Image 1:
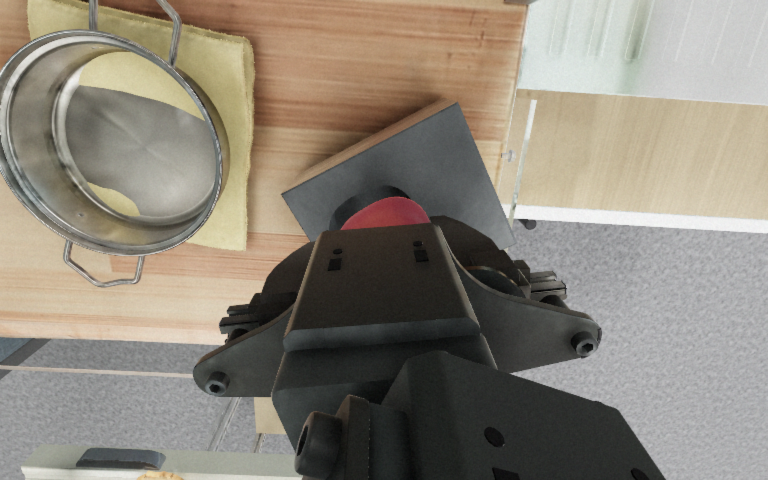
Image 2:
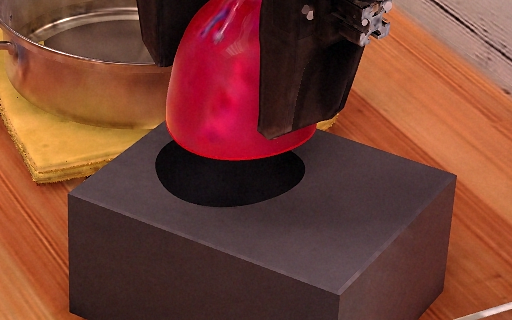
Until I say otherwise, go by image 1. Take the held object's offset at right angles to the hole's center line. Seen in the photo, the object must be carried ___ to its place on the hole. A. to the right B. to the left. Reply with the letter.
B
